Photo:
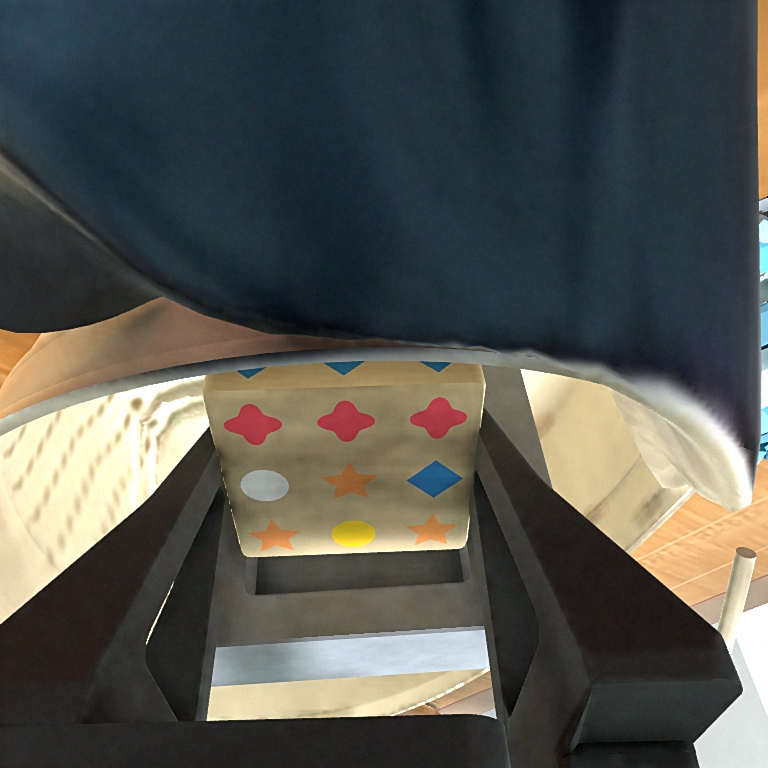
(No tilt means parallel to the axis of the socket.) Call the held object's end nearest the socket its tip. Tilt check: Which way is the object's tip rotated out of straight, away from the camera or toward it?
The tip is rotated 7° toward the camera.

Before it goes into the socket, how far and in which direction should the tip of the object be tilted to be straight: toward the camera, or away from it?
7° away from the camera

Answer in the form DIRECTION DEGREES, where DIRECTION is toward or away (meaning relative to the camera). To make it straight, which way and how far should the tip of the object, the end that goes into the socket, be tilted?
away 7

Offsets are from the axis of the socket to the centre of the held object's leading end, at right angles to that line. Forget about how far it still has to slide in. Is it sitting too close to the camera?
No

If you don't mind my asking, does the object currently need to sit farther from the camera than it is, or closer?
closer

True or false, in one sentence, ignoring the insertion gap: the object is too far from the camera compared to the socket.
True, it is too far from the camera.
